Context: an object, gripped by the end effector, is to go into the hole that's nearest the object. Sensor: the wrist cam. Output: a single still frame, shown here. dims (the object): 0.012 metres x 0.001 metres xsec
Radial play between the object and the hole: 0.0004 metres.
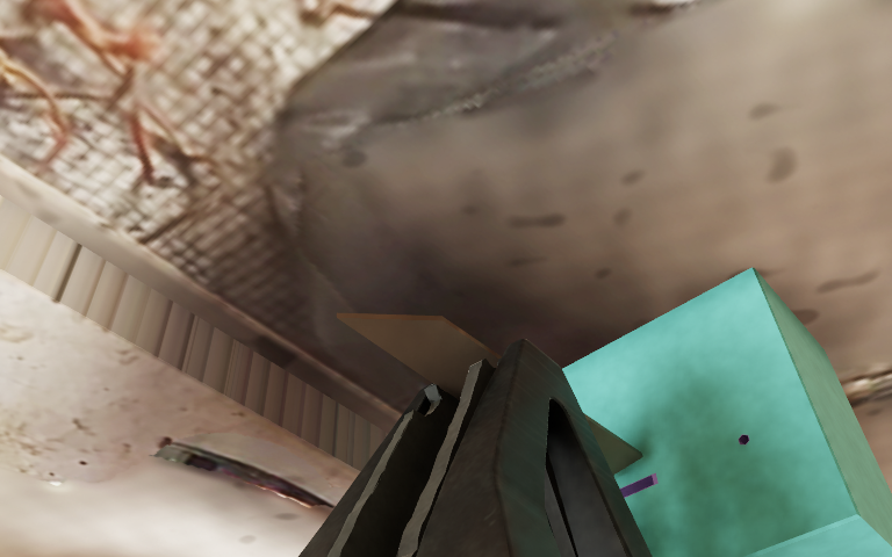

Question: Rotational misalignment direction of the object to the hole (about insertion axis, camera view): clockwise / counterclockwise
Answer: counterclockwise
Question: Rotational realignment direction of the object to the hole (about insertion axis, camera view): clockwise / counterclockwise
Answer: clockwise
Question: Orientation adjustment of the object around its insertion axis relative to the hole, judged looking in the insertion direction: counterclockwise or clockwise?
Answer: clockwise
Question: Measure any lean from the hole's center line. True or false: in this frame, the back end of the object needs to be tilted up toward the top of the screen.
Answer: True
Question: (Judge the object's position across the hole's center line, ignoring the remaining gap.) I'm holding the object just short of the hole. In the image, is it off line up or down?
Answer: up
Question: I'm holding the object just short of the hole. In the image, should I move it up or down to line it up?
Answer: down
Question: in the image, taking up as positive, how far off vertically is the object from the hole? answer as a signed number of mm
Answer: +2.5 mm
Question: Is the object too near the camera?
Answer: No
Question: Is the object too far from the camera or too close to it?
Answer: Too far from the camera, by 2.6 mm.
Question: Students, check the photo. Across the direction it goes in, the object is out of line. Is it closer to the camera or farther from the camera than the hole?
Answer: Farther
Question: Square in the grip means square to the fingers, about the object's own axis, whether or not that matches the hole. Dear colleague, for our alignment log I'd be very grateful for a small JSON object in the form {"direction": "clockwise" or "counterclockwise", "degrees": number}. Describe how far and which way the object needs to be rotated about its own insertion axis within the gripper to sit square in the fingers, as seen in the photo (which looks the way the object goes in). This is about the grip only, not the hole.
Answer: {"direction": "clockwise", "degrees": 8.8}
